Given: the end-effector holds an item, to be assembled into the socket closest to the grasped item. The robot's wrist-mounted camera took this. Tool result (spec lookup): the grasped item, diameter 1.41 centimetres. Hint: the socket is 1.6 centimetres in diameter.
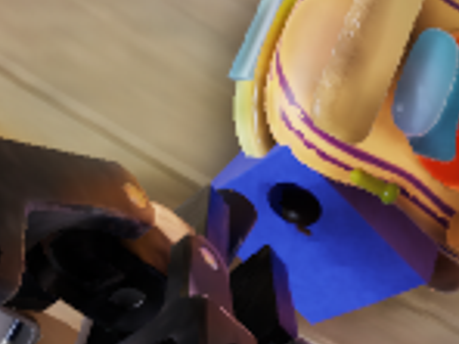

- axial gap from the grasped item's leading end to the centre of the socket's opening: 0.0118 m
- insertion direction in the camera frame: [0.46, -0.53, 0.71]
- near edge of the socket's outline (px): (305, 187)
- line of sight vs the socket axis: 48°
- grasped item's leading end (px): (233, 208)
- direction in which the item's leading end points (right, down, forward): [0.46, -0.53, 0.71]
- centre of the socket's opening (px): (294, 204)
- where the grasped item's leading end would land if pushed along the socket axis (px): (251, 180)
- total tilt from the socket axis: 0°
